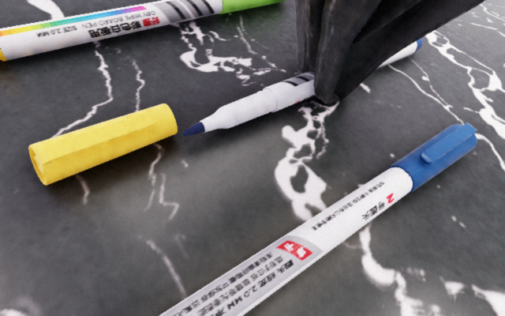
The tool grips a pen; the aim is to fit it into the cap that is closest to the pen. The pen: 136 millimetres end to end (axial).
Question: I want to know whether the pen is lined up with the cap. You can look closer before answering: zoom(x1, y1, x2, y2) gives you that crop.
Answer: zoom(130, 100, 250, 220)
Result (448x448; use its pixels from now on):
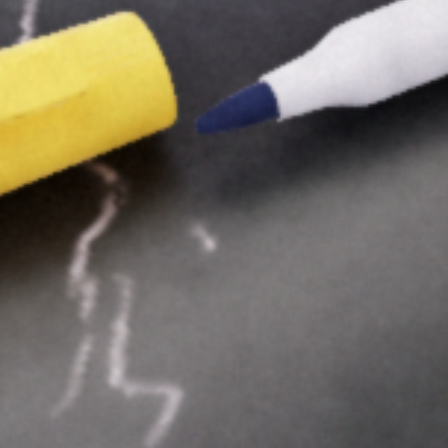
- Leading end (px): (195, 128)
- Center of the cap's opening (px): (149, 68)
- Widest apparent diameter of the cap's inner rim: 106 px
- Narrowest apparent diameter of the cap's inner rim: 29 px
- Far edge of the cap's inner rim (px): (136, 75)
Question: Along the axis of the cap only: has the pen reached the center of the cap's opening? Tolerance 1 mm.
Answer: Yes
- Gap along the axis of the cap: 0 mm
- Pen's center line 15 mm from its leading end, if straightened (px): (339, 72)
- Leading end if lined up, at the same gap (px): (153, 67)
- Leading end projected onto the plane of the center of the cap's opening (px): (190, 130)
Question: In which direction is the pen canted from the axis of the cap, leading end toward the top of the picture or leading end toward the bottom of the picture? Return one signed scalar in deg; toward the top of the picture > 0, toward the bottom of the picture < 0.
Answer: 0
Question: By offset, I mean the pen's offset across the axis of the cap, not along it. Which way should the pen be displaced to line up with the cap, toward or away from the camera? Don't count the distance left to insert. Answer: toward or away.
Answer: away
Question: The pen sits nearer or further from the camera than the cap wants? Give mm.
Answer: Nearer, 5 mm.
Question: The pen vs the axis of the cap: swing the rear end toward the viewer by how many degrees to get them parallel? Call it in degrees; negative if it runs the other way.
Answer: 1
